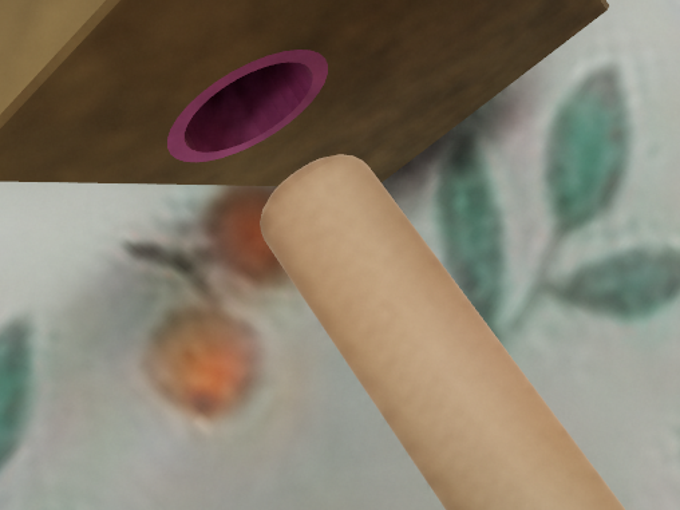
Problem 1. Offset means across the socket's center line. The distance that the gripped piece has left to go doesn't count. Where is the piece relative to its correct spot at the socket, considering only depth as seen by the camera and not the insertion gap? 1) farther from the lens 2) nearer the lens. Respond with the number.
2
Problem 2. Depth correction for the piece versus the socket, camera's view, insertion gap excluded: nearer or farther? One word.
farther
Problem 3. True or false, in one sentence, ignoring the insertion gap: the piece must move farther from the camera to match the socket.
True, it must move farther from the camera.
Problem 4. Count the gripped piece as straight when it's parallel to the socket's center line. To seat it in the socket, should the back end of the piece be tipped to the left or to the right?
left
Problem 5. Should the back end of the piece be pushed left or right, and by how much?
Left, 4°
